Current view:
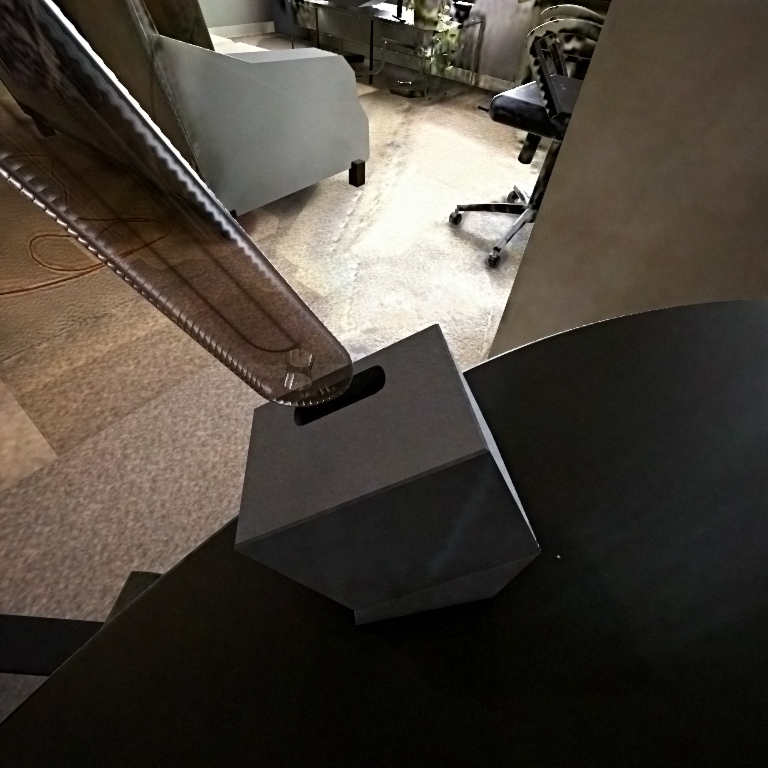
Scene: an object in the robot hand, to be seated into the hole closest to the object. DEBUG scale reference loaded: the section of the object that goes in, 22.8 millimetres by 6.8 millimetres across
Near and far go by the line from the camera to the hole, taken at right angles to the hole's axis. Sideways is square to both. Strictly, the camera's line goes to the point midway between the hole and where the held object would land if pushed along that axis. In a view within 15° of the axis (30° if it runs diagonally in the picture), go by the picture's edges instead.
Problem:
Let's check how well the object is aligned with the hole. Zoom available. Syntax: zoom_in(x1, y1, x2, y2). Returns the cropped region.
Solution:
zoom_in(40, 90, 500, 550)
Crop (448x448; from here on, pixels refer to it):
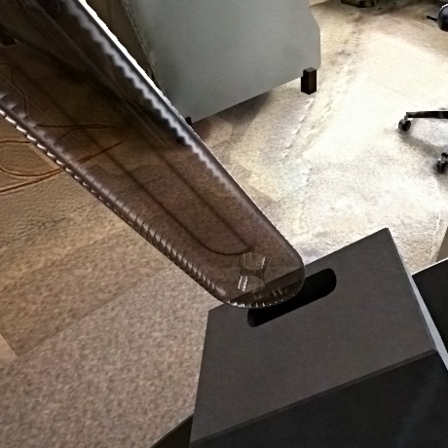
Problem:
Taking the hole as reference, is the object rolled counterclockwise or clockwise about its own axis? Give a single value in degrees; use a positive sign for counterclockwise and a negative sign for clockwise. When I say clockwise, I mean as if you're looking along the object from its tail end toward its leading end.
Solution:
-9
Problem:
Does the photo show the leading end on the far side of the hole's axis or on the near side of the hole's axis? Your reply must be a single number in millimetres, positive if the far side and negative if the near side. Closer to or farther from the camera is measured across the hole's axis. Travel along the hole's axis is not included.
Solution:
-1
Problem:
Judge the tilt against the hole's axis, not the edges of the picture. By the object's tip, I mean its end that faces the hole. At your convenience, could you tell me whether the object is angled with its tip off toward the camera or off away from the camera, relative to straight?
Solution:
Away
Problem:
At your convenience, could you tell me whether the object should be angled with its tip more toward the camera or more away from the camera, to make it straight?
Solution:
Toward
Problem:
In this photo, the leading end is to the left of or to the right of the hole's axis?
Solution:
Left
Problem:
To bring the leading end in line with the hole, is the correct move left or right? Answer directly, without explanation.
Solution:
Right
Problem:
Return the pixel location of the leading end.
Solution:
(277, 296)
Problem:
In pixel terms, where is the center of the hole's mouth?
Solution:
(290, 297)
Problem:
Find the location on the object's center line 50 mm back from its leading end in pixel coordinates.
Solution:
(98, 117)
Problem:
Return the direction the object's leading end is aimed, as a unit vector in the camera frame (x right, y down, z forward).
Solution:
[0.42, 0.54, 0.73]
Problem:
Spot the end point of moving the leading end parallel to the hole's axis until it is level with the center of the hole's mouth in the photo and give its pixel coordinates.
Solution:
(284, 304)
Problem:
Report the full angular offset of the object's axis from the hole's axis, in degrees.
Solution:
6°
